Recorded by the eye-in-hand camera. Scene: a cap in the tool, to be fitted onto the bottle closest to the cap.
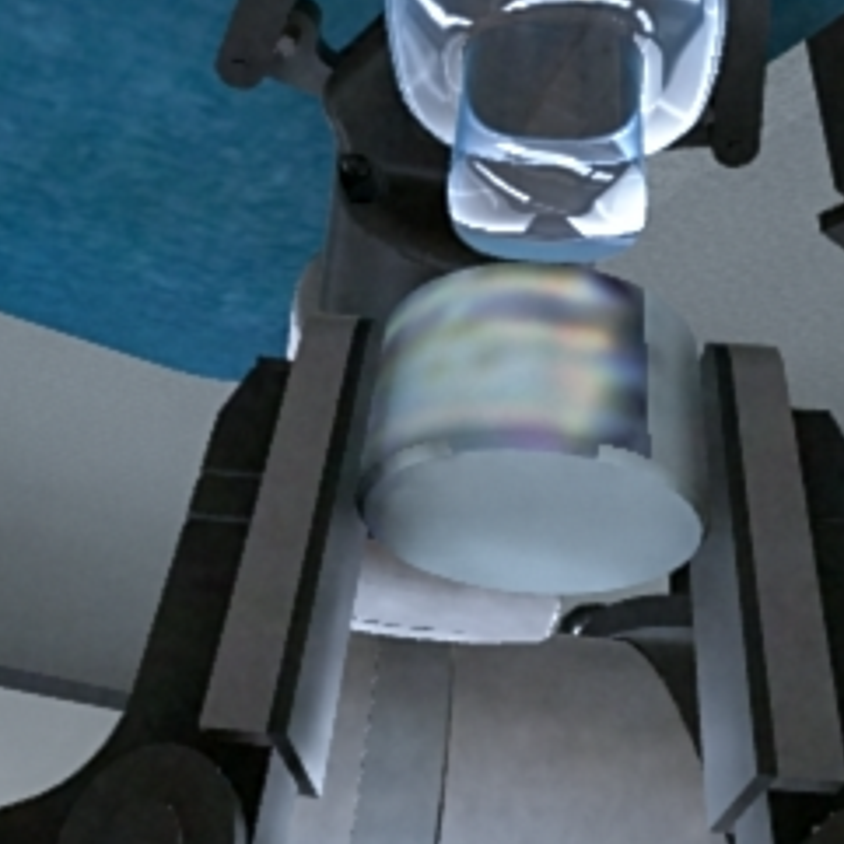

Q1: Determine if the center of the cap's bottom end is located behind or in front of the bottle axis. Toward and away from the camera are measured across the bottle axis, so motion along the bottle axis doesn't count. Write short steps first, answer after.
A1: Leading end at (539, 357), bottle at (546, 207)
Gap along the axis ≈ 24.3 mm
Pushed straight on, it lands at (547, 175)
Its miss has a component of 32.1 px toward the viewer
Scale that way ≈ 4.73 px/mm
Offset = 32.1 / 4.73 = 6.8 mm
Answer: in front
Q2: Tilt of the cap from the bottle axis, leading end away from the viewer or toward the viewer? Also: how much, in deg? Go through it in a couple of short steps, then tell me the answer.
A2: If it were straight, the cap would be seen about 63° from end-on
It's seen about 60° from end-on
Its rear end leans 63 - 60 = 3° toward the viewer, so its leading end points away from the viewer
Answer: away, 3 degrees
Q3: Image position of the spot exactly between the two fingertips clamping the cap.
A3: (535, 424)
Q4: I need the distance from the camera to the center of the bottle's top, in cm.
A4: 12.9 cm
